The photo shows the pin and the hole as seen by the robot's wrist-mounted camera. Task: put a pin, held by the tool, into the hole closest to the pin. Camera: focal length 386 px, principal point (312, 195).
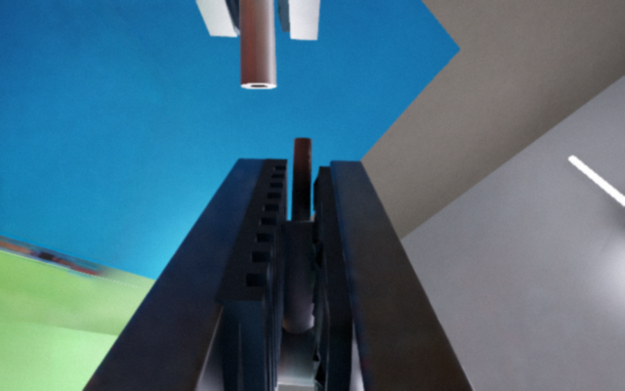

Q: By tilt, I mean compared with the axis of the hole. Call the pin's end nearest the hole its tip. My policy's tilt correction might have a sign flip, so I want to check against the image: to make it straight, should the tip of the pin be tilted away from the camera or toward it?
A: The tip should be tilted toward the camera.

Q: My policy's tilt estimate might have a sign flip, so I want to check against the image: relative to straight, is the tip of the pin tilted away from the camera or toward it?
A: The tip is tilted away from the camera.

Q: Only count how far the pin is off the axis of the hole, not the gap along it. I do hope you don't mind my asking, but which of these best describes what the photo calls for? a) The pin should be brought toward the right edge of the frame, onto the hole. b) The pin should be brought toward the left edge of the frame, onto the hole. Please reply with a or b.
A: b

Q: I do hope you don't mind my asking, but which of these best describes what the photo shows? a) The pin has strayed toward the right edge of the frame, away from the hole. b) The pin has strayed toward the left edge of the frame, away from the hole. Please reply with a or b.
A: a

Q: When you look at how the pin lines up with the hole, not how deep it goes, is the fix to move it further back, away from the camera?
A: Yes

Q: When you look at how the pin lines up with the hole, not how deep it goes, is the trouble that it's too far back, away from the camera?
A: No

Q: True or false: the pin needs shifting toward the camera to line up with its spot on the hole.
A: False
